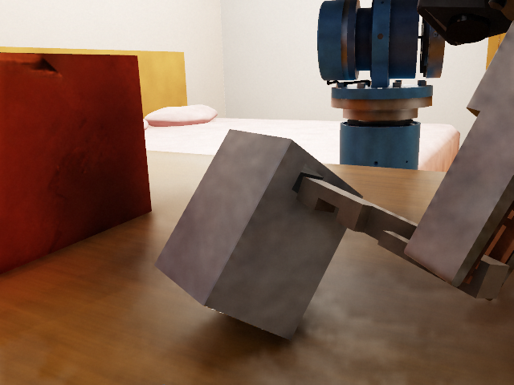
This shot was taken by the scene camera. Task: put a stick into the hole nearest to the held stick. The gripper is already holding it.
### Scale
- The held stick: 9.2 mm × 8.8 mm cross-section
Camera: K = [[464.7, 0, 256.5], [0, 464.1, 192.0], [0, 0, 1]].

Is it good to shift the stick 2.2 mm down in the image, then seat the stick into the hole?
Not yet. That move goes the wrong way. Swing the stick's back end 7.1° up in the image, pivoting on its leading end. Twist it 19.1° clockwise, as seen from its back end. Shift the stick 2.2 mm up in the image. Then slide it straight in.

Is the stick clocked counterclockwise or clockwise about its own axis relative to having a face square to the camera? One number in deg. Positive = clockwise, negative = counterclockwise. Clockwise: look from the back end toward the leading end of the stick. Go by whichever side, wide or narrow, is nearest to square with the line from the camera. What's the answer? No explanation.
-12.0

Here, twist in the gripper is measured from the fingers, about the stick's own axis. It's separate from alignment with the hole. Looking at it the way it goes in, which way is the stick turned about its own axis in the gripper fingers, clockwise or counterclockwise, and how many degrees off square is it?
10.5° counterclockwise

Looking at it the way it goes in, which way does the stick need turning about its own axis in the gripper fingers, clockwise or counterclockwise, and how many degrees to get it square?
10.5° clockwise
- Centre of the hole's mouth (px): (307, 183)
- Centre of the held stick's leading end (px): (309, 189)
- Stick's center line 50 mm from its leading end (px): (417, 243)
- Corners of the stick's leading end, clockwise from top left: (303, 176), (322, 180), (314, 202), (295, 199)
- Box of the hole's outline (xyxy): [291, 163, 323, 202]
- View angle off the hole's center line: 42.2°
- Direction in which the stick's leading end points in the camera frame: [-0.51, -0.31, 0.80]
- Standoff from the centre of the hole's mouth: 2.0 mm
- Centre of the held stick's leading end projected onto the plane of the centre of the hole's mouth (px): (305, 188)
